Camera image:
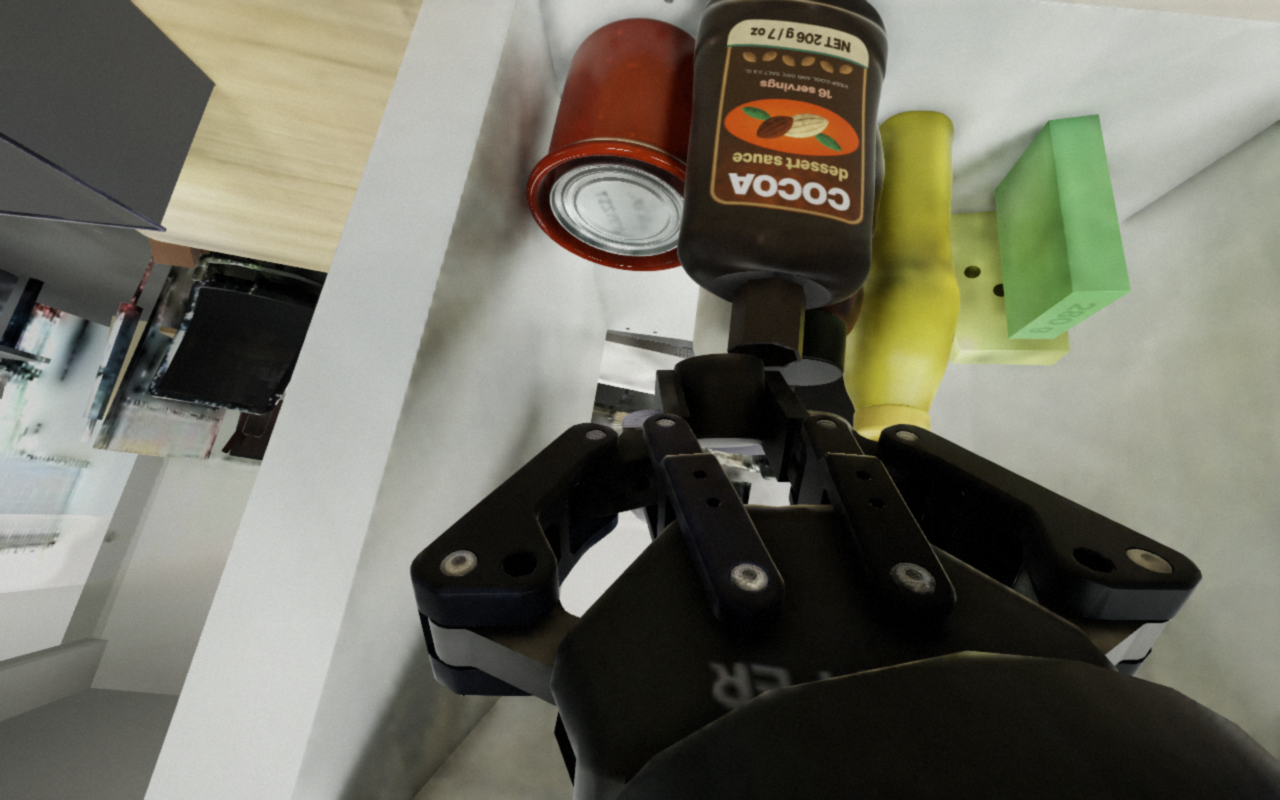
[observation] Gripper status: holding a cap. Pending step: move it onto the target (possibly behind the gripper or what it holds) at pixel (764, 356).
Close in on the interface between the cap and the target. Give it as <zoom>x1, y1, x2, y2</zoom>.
<zoom>570, 290, 820, 540</zoom>
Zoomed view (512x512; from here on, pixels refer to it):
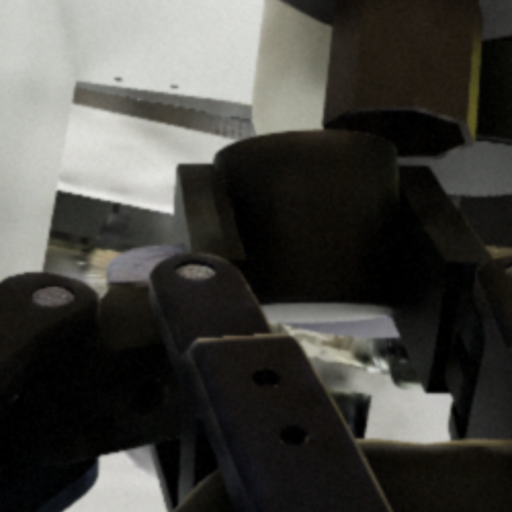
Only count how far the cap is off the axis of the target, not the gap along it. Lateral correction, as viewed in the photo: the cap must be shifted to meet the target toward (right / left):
Right
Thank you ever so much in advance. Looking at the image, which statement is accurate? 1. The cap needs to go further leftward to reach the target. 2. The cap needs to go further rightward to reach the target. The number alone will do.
2
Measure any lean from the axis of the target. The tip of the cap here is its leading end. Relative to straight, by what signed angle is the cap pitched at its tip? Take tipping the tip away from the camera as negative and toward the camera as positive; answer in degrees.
+5°
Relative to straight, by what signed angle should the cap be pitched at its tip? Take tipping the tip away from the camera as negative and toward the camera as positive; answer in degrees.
-5°
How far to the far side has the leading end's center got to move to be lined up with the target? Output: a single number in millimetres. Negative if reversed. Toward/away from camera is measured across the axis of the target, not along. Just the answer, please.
3
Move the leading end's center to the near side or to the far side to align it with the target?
Far side
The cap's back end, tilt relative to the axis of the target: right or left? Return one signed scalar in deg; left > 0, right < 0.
-7
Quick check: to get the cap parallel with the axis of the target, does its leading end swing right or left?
Right
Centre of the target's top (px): [397, 135]
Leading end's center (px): [303, 155]
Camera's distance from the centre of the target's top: 17.3 cm
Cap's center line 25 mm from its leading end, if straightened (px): [287, 302]
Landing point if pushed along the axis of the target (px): [307, 122]
